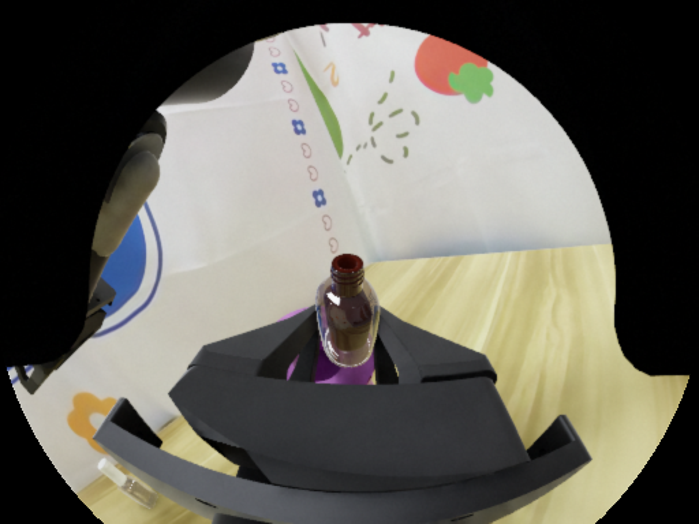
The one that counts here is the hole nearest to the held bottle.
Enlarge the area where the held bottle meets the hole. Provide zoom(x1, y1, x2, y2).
zoom(270, 220, 450, 400)
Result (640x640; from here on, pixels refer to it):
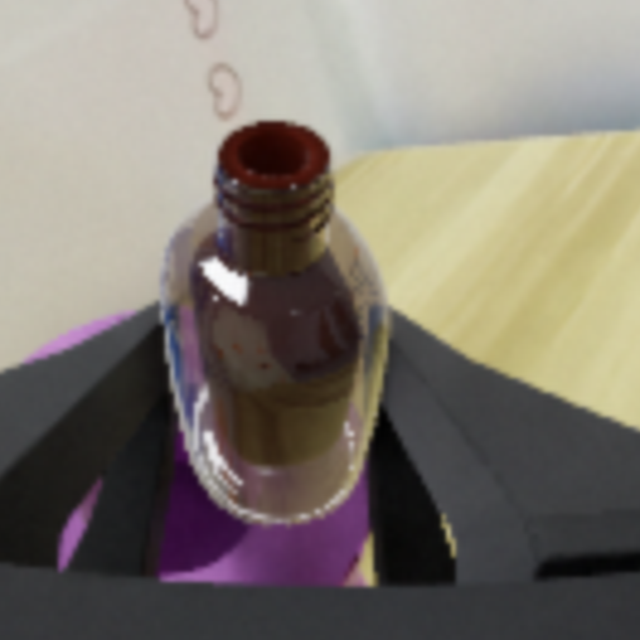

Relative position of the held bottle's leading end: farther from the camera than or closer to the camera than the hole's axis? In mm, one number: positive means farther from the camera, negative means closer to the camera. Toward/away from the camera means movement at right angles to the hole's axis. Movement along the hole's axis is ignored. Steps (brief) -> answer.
Leading end at x=271, y=436, hole at x=162, y=471
Gap along the axis ≈ 13.5 mm
Pushed straight in, it lands at x=271, y=476
Its miss has a component of 15.1 px closer to the camera
Scale that way ≈ 5.5 px/mm
Offset = 15.1 / 5.5 = 2.7 mm
Final answer: -2.7

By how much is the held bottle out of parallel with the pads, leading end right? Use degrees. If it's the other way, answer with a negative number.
0

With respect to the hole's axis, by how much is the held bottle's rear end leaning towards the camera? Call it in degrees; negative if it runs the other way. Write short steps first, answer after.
Leading end at x=271, y=436
50 mm back along its center line: x=273, y=170
If it were straight, that would be at x=273, y=197
The difference has a component of 28.5 px farther from the camera
At about 6.77 px/mm, that's 28.5 / 6.77 = 4.2 mm
Its rear end leans asin(4.2 / 50) = 5° that way, so its leading end points closer to the camera
Final answer: -5

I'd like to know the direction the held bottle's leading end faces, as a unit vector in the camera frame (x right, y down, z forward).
[-0.01, 0.79, 0.61]

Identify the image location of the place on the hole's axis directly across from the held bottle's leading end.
x=153, y=431
